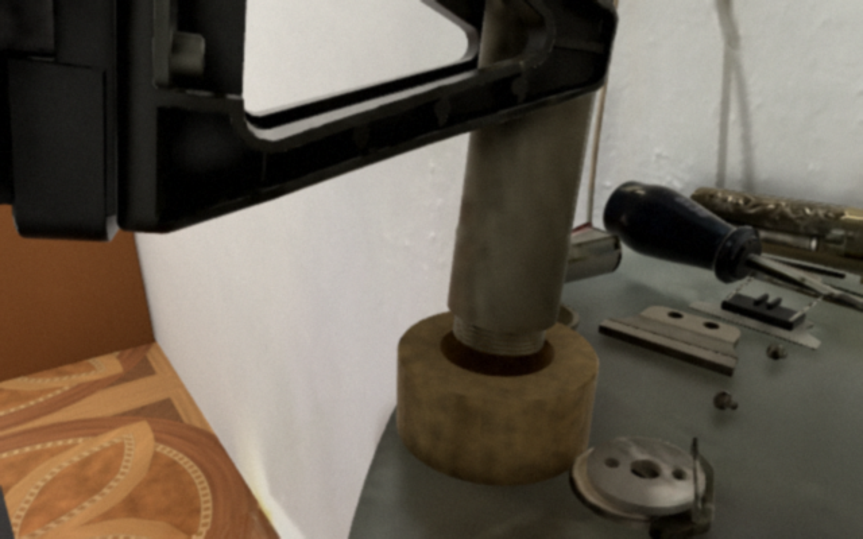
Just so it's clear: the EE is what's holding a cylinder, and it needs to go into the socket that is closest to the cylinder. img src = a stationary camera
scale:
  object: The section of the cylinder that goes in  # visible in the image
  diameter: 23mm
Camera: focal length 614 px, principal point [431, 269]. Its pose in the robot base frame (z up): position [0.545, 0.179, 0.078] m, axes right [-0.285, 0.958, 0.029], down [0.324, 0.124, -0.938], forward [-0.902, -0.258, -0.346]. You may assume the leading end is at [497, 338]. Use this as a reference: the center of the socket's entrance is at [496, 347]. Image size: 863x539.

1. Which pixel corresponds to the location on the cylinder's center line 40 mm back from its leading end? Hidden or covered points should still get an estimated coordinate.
[526, 147]
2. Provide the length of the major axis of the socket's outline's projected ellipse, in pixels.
115 px
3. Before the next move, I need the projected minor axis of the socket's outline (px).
52 px
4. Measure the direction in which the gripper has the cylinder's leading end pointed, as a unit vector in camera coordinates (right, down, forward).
[-0.11, 0.95, 0.28]
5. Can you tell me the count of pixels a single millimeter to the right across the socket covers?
4.8
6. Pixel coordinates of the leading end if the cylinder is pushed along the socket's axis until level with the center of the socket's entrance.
[497, 343]
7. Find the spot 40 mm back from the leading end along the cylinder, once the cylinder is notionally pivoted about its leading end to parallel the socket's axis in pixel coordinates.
[511, 147]
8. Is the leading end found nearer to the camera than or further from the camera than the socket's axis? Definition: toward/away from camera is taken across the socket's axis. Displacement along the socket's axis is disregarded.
Further
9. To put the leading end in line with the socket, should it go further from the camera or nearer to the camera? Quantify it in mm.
Nearer, 1.9 mm
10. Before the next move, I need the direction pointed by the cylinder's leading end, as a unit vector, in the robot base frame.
[0.09, -0.06, -0.99]
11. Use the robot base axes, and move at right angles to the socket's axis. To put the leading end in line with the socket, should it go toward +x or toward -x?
+x
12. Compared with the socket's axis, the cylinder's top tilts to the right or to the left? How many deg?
Right, 4°
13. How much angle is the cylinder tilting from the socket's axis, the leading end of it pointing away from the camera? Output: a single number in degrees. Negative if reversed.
-5
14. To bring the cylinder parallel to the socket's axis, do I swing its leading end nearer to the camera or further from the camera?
Further
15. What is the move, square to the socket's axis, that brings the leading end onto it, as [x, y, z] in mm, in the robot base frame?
[1.9, 0.3, 0.0]
